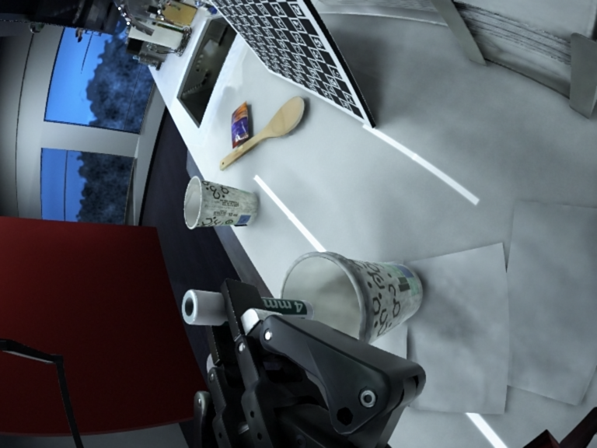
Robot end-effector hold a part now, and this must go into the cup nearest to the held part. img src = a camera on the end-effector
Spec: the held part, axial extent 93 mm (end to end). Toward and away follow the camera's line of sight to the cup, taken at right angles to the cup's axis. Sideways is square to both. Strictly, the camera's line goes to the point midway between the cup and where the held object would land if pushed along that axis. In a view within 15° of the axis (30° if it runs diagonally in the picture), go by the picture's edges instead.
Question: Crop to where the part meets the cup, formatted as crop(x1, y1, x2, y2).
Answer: crop(210, 200, 410, 400)
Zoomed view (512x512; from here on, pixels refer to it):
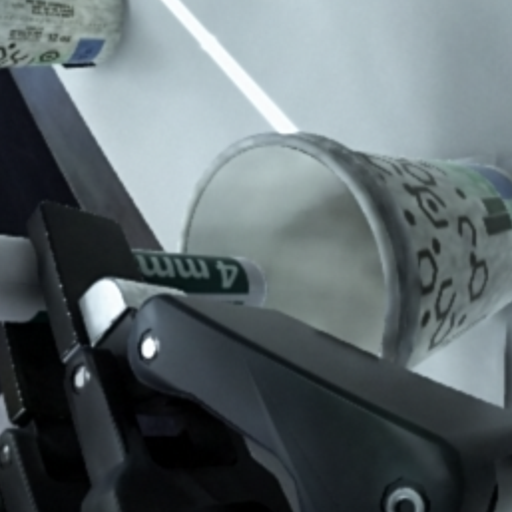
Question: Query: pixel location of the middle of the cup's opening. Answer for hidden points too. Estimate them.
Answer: (268, 286)
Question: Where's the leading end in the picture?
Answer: (247, 288)
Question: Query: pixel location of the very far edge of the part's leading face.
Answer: (226, 292)
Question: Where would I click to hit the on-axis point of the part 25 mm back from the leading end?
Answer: (185, 287)
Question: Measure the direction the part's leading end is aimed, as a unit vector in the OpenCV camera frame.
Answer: [0.65, 0.24, 0.72]
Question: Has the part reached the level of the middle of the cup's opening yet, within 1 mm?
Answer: No
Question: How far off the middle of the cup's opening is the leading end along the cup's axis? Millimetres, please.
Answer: 7.6 mm
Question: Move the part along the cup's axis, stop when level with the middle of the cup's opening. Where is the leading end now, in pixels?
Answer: (266, 284)
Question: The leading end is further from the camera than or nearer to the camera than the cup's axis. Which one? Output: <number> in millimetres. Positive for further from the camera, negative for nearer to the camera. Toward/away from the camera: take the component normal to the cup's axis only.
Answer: 0.7
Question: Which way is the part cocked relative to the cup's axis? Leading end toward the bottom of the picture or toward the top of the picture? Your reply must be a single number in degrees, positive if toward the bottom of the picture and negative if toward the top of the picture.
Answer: 7.5
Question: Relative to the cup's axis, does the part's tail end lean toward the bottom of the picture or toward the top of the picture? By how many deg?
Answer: 7.5 degrees up
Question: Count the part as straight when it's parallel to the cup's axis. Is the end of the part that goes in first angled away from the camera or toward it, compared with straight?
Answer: away
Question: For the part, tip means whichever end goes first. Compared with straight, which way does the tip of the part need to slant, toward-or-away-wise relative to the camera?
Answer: Toward the camera
